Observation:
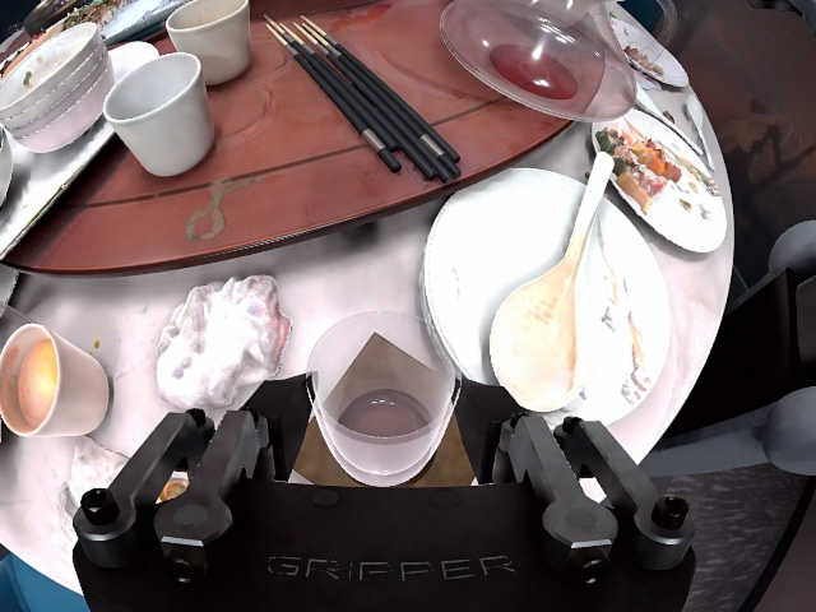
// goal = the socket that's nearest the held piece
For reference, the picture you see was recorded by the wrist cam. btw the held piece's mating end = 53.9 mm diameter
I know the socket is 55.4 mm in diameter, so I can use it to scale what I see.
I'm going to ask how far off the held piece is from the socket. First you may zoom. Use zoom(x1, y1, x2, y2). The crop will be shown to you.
zoom(290, 340, 500, 550)
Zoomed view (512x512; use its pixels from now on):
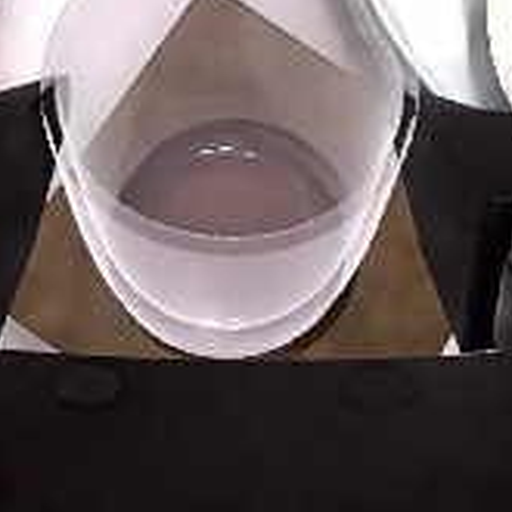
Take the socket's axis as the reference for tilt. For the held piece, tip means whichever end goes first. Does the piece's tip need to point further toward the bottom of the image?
No
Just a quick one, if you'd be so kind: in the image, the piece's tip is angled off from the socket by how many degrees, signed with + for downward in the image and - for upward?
+21°
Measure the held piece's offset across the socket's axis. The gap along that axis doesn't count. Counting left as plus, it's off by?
3 mm
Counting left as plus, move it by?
-3 mm
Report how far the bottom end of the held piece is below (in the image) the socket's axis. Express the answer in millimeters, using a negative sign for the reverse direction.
0
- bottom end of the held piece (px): (226, 245)
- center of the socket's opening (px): (235, 245)
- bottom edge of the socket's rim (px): (235, 370)
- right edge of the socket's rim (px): (362, 244)
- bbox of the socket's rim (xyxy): [107, 119, 361, 370]
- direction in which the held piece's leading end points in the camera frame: [-0.07, 0.66, 0.75]
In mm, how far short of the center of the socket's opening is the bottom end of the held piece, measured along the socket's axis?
Can't tell exactly from nearly end-on: roughly 0 to 14 mm. A look from the side would settle it.
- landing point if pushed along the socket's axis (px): (223, 245)
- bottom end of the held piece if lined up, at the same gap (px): (239, 245)
